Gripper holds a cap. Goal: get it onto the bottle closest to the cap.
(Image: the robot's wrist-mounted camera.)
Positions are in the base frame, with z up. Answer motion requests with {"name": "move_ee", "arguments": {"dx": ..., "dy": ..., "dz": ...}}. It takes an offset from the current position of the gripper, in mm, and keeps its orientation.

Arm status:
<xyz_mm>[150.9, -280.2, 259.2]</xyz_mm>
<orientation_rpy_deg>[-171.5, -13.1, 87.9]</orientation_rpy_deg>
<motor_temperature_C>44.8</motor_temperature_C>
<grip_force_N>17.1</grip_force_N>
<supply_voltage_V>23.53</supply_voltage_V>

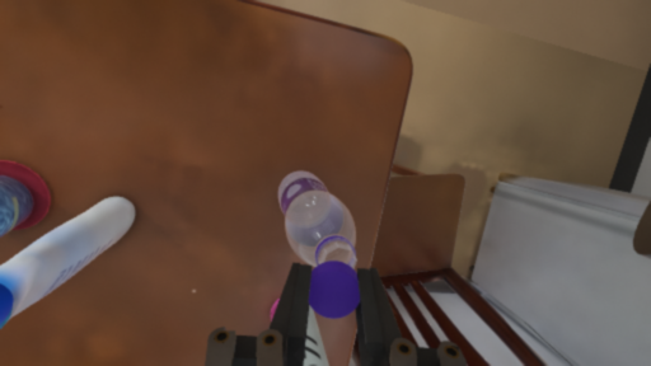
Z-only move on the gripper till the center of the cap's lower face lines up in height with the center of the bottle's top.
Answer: {"name": "move_ee", "arguments": {"dx": 0.0, "dy": 0.0, "dz": -29.5}}

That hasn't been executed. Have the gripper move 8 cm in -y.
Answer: {"name": "move_ee", "arguments": {"dx": 0.0, "dy": -80.0, "dz": 0.0}}
